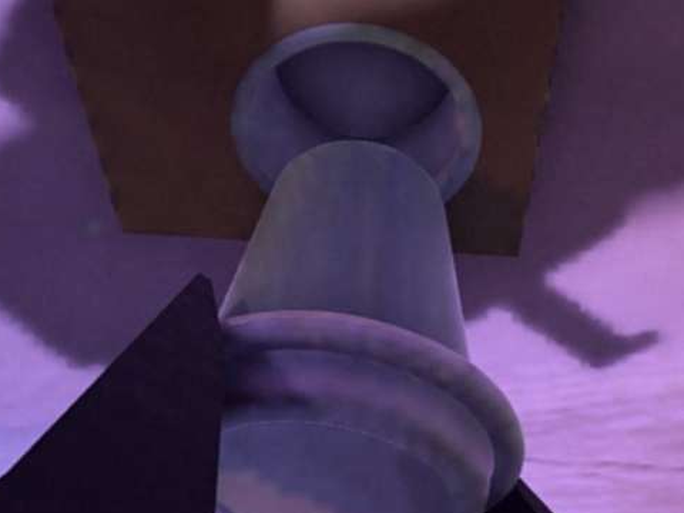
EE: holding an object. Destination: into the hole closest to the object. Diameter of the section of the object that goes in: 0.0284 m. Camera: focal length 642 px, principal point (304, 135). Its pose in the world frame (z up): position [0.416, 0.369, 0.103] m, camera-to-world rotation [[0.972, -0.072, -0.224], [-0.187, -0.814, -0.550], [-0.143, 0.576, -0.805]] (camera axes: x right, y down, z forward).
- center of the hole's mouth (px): (352, 137)
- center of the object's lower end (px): (357, 202)
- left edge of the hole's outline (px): (247, 124)
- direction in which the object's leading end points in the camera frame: [0.15, -0.59, 0.80]
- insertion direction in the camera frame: [0.14, -0.58, 0.80]
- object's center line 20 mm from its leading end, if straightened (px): (344, 310)
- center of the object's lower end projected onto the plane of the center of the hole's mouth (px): (359, 184)
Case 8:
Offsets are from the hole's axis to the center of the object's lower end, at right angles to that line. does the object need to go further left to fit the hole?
yes
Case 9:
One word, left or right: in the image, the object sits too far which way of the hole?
right
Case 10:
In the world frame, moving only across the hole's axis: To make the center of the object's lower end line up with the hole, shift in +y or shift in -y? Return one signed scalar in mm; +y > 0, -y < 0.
8.8
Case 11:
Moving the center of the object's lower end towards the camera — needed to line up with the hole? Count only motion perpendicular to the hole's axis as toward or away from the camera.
yes
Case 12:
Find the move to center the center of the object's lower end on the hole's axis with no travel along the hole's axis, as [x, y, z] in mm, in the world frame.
[0.3, 8.8, 0.0]
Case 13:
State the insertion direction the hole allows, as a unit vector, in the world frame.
[0.00, 0.00, -1.00]
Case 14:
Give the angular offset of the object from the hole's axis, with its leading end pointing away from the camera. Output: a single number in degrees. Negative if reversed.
-1
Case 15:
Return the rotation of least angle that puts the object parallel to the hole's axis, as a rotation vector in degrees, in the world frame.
[-1, 0, 0]
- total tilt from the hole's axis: 1 degree
